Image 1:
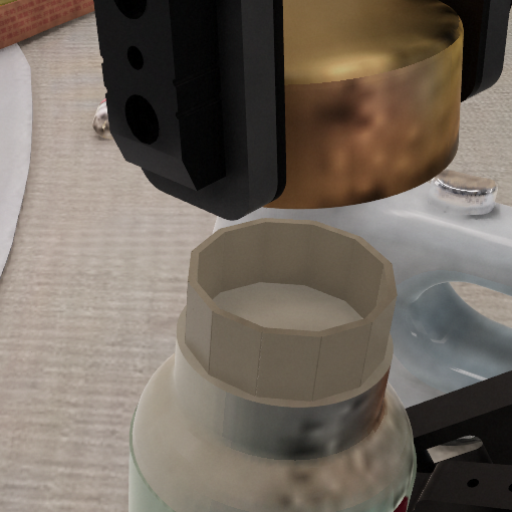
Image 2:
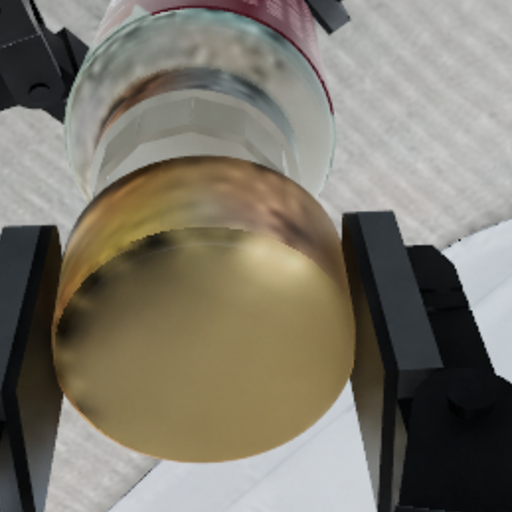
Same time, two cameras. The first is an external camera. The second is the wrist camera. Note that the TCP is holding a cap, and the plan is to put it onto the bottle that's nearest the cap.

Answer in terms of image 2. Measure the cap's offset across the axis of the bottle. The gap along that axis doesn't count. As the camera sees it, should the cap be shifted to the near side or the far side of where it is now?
the far side

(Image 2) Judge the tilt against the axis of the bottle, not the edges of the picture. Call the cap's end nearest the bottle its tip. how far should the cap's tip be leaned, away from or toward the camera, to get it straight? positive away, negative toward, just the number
+7.8°

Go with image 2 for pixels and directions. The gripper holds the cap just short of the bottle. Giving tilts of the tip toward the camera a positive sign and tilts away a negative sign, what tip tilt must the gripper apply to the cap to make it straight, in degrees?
-7.8°
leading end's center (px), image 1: x=311, y=148
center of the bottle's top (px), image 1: x=291, y=272
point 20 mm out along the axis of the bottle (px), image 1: x=303, y=168
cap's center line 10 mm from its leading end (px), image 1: x=310, y=84
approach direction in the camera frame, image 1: [0.05, 0.80, 0.60]
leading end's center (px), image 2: x=205, y=275
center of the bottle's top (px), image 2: x=192, y=221
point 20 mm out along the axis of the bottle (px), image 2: x=187, y=278
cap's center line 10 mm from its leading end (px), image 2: x=205, y=318
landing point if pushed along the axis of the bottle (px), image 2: x=209, y=201
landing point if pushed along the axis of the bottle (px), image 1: x=295, y=288

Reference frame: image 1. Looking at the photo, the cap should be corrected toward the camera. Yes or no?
No

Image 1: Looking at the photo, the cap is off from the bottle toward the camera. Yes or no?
Yes
